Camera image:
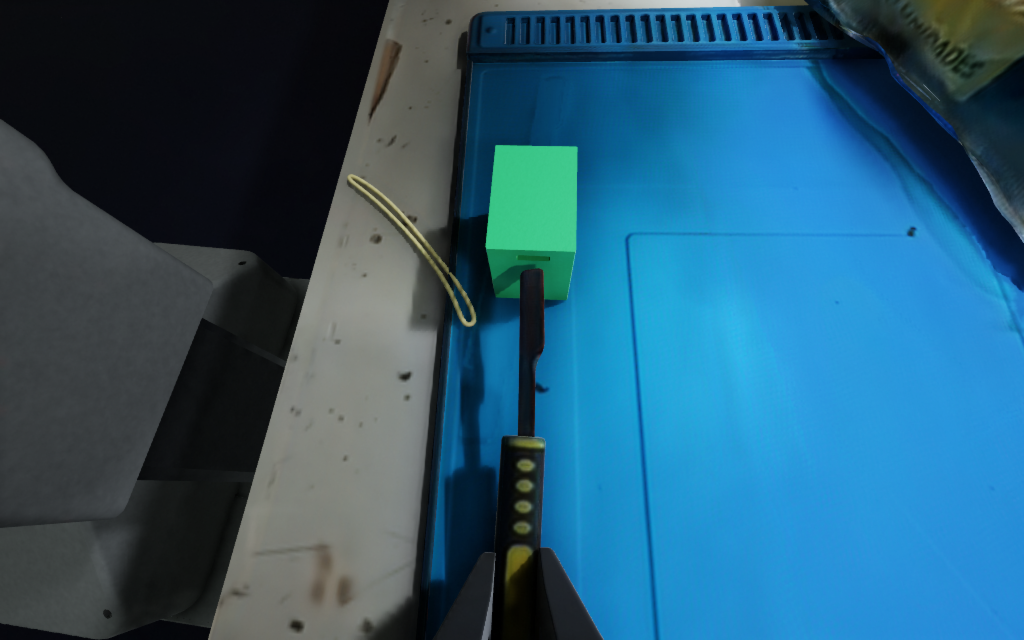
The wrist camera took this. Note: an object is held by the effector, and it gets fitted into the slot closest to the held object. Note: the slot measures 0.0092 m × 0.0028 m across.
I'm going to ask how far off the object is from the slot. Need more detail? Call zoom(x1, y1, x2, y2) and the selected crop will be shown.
zoom(460, 240, 600, 380)
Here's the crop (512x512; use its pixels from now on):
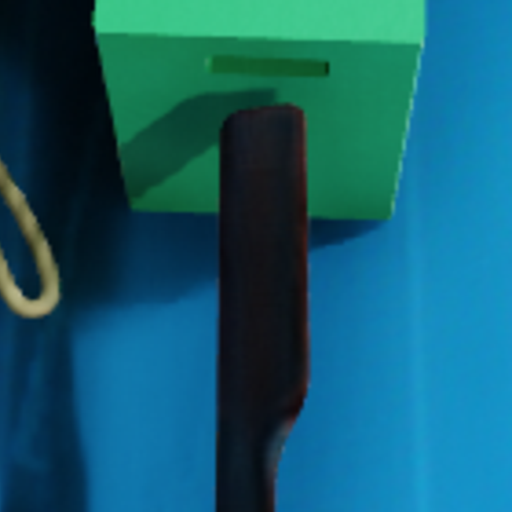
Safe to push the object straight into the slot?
Not yet. Tilt the object's tail end 8° toward the camera, pivoting on its leading end. Roll it 3° counterclockwise, as seen from its tail end. Shift the object 1.6 mm toward the camera. Then slide it straight in.
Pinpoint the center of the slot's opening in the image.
(267, 66)
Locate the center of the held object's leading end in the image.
(266, 103)
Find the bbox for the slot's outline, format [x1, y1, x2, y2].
[205, 56, 329, 77]
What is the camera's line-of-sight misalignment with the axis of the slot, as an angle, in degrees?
61°
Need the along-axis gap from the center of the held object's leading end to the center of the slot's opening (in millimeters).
2.3 mm
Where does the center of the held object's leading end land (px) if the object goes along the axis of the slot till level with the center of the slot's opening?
(267, 76)
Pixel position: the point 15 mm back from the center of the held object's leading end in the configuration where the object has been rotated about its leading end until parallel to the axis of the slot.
(256, 291)
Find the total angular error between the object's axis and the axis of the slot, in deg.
8°
